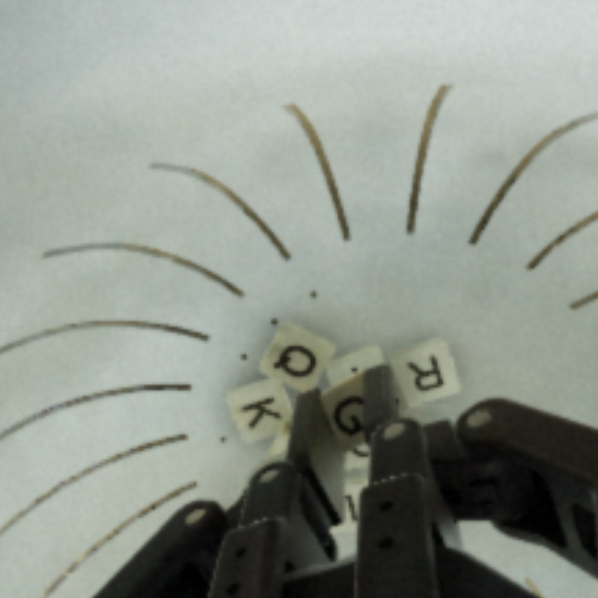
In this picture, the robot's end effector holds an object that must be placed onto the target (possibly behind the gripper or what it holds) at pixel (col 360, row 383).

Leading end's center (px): (354, 409)
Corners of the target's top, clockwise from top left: (322, 368), (377, 347), (399, 398), (345, 417)
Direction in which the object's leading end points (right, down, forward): [0.13, -0.22, 0.97]
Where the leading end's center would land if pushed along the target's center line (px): (356, 383)
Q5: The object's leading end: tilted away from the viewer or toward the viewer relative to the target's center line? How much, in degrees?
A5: Unclear from this view: probably between 3° toward and 27° away. A closer look or another angle would help.
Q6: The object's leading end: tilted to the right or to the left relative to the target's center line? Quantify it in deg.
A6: Can't tell exactly from this view: probably between 6° left and 23° right. I'd look again from closer, or from another side.
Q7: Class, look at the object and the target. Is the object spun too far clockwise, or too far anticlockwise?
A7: anticlockwise
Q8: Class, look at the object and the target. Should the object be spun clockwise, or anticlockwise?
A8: clockwise
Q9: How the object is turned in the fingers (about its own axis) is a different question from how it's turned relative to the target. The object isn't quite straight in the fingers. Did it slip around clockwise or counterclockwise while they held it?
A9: It slipped around counterclockwise, 10 degrees.
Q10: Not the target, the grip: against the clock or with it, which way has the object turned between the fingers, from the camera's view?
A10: against
